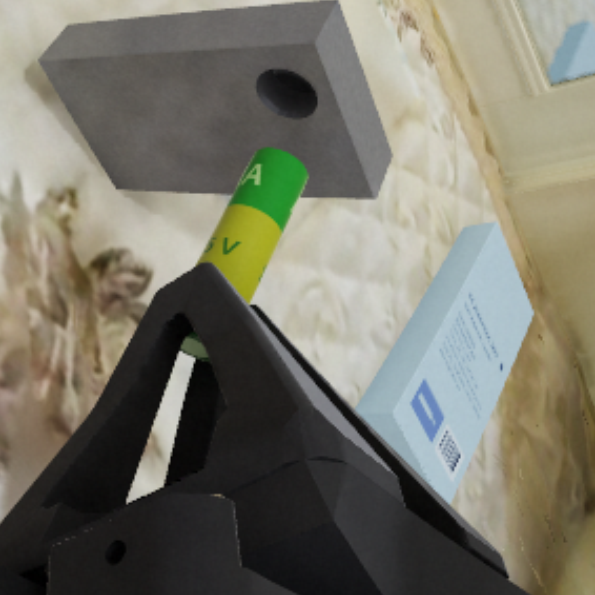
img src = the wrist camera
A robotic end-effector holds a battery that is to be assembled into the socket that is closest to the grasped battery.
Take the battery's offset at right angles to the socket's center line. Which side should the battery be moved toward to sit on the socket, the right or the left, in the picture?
left
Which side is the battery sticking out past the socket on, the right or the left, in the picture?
right
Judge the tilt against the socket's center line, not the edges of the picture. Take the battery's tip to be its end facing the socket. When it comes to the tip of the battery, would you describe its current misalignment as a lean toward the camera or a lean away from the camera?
Toward
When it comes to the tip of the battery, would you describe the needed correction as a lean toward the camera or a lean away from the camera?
Away
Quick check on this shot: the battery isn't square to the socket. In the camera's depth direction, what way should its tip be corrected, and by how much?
Away from the camera, 4.6°
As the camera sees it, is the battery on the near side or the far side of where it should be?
the near side
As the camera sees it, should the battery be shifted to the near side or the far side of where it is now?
the far side
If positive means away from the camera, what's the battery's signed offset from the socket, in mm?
-3 mm
